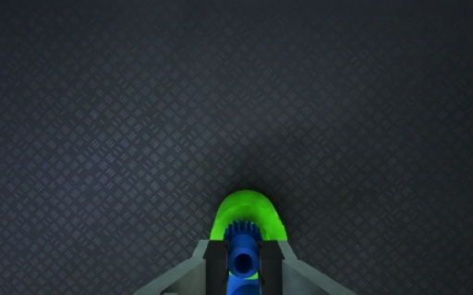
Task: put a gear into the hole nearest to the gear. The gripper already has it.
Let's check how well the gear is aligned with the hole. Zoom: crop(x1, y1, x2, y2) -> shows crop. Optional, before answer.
crop(190, 180, 290, 280)
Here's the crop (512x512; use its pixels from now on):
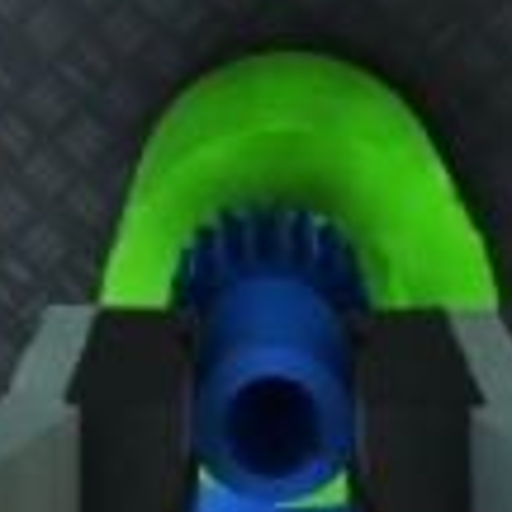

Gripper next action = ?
Shift the gear 3.3 mm to the right and 7.8 mm further from the camera. Then slide it straight in.
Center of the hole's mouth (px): (298, 319)
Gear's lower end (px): (268, 290)
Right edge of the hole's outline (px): (408, 316)
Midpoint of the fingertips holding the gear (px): (270, 370)
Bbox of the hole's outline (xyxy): [189, 214, 407, 424]
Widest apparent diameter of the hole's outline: 219 px
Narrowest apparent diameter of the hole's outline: 209 px
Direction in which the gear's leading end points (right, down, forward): [0.02, -0.03, 1.00]
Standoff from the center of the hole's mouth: 6.4 mm
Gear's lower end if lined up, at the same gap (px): (301, 355)
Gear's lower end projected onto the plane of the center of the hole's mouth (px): (268, 259)
